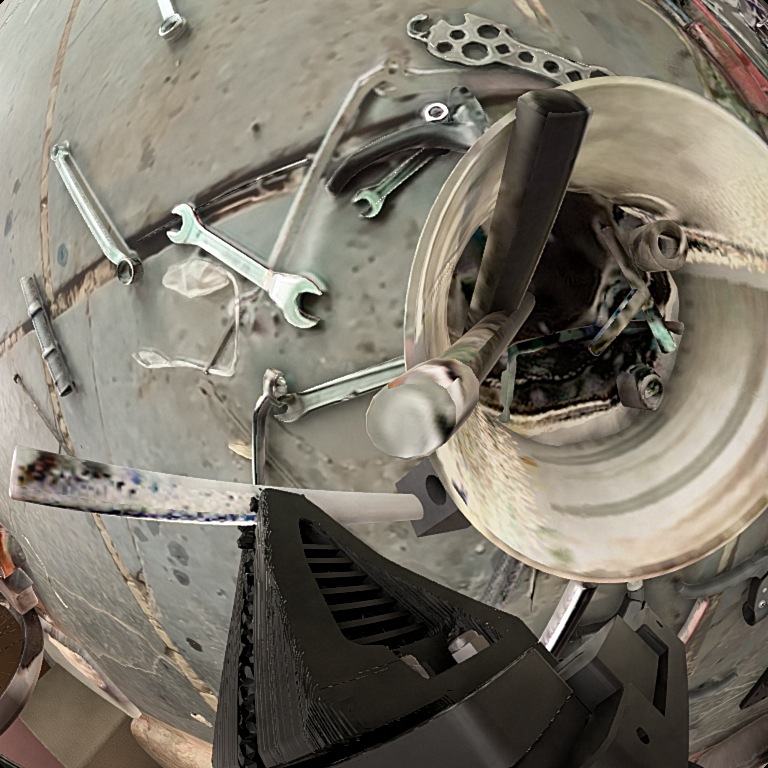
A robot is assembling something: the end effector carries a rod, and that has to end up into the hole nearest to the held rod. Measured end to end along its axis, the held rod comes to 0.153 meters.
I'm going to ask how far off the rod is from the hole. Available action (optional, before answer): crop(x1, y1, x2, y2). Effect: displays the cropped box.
crop(320, 430, 480, 590)
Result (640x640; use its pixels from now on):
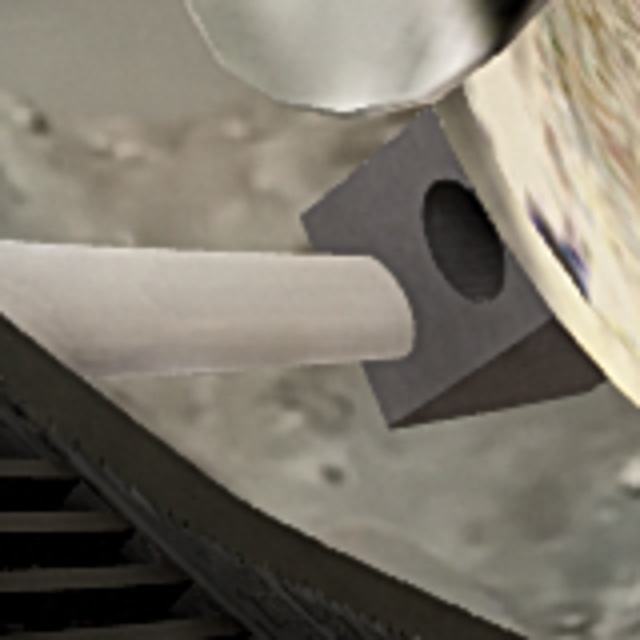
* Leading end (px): (385, 306)
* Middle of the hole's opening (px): (462, 240)
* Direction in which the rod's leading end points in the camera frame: [0.60, 0.25, 0.76]
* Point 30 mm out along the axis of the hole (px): (285, 246)
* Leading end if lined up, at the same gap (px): (386, 243)
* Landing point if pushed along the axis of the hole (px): (461, 299)
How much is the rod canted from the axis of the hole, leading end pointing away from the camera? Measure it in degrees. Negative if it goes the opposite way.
10
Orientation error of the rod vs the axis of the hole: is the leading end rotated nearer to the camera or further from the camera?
Further
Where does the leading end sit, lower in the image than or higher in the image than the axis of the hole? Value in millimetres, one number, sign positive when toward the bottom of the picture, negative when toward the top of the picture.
7.3
